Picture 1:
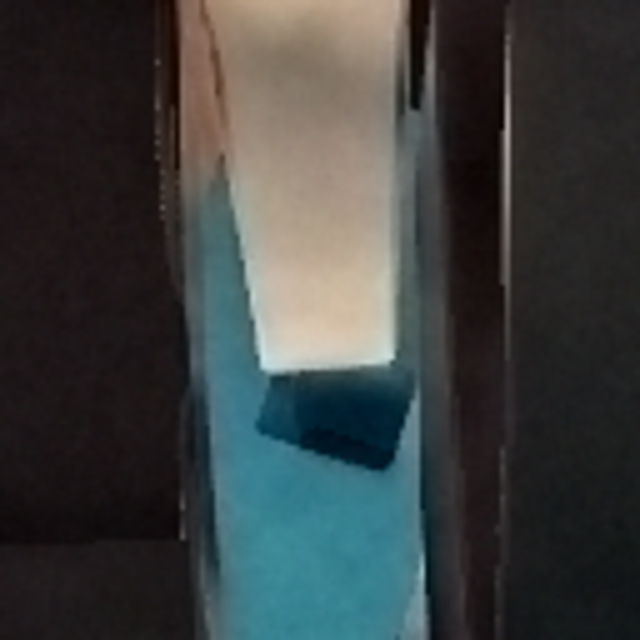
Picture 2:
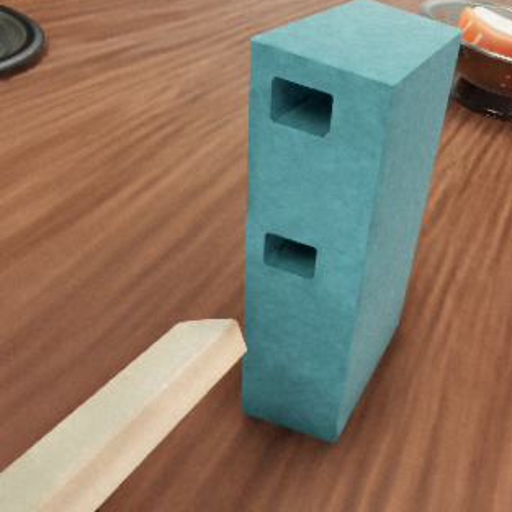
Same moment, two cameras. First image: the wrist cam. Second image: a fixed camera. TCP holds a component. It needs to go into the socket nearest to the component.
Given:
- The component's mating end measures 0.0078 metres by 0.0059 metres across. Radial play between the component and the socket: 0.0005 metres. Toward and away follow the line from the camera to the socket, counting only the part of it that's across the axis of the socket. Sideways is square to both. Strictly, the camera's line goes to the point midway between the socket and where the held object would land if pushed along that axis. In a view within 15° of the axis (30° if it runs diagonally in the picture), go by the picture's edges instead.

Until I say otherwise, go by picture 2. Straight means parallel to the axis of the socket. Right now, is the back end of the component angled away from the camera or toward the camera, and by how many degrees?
Toward the camera, 2 degrees
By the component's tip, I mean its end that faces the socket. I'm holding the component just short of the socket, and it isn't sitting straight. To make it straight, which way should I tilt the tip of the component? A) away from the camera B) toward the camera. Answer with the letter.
B
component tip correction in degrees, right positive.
-3
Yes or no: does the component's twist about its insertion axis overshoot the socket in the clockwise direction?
No
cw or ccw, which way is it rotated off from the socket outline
ccw
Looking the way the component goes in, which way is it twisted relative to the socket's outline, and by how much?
Counterclockwise, 20°
